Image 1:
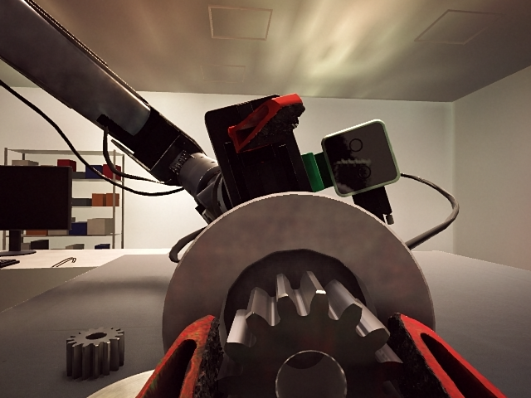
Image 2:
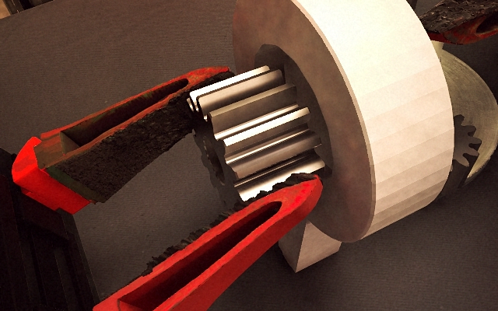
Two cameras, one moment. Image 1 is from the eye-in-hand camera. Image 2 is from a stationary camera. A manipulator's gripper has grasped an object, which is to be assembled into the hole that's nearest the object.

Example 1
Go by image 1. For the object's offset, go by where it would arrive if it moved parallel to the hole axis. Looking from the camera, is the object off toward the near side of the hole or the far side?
Far side
